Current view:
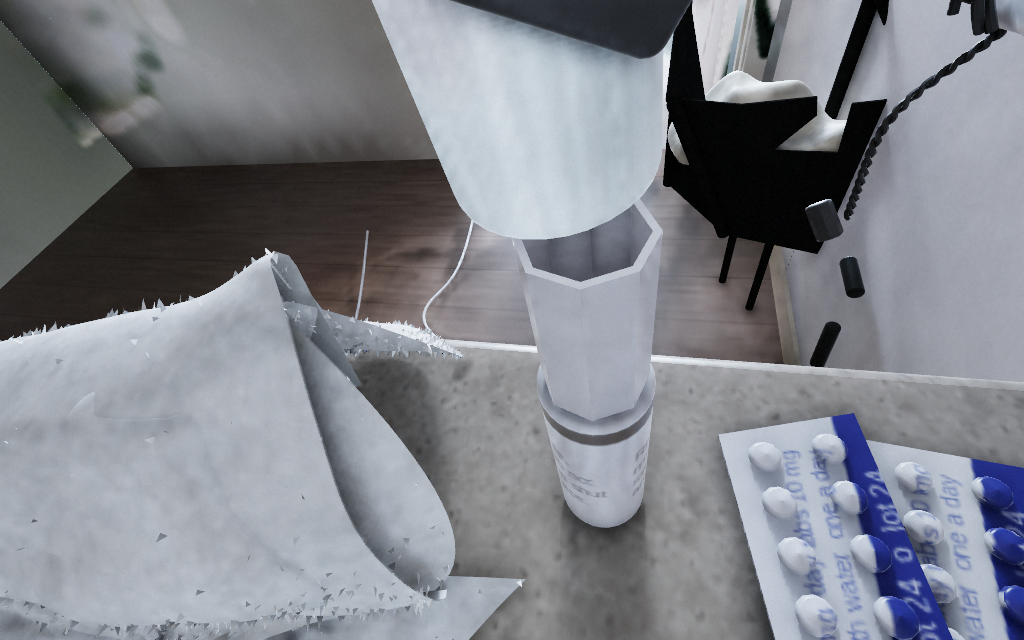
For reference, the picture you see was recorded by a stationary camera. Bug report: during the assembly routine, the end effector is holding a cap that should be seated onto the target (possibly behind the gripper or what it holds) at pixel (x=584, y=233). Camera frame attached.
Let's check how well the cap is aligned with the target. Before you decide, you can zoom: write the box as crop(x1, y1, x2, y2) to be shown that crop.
crop(360, 0, 840, 480)
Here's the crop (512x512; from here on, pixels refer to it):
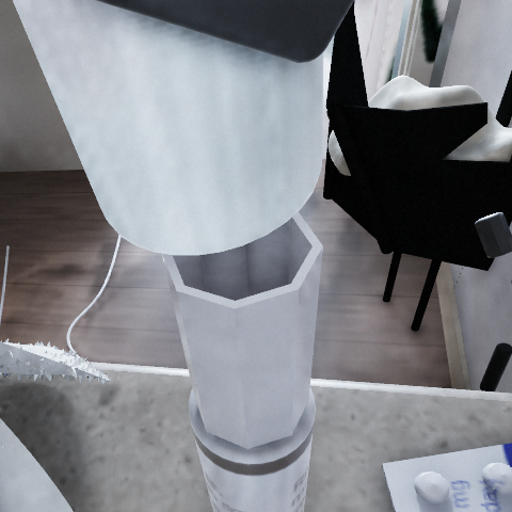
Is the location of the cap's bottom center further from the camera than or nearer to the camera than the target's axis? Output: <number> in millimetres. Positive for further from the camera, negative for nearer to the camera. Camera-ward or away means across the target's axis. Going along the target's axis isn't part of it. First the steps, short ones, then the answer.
Bottom at [208, 184], target at [239, 248]
Gap along the axis ≈ 12.2 mm
Pushed straight on, it lands at [216, 251]
Its miss has a component of 0.0 px further from the camera
Scale that way ≈ 4.34 px/mm
Offset = 0.0 / 4.34 = 0.0 mm
Answer: 0.0
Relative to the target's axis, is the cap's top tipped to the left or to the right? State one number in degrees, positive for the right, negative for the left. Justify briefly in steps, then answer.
Bottom at [208, 184]
10 mm back along its center line: [195, 118]
If it were straight, that would be at [200, 115]
The difference has a component of 5.6 px to the left
At about 8.21 px/mm, that's 5.6 / 8.21 = 0.7 mm
Its top leans asin(0.7 / 10) = 4° that way, so its bottom points to the right
Answer: -4
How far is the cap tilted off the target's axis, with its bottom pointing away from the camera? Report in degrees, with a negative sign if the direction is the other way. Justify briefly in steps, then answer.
Bottom at [208, 184]
10 mm back along its center line: [195, 118]
If it were straight, that would be at [200, 115]
The difference has a component of 1.7 px nearer to the camera
At about 4.18 px/mm, that's 1.7 / 4.18 = 0.4 mm
Its top leans asin(0.4 / 10) = 2° that way, so its bottom points further from the camera
Answer: 2
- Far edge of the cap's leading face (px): [204, 125]
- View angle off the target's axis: 48°
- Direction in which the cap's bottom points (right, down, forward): [0.24, 0.58, 0.78]
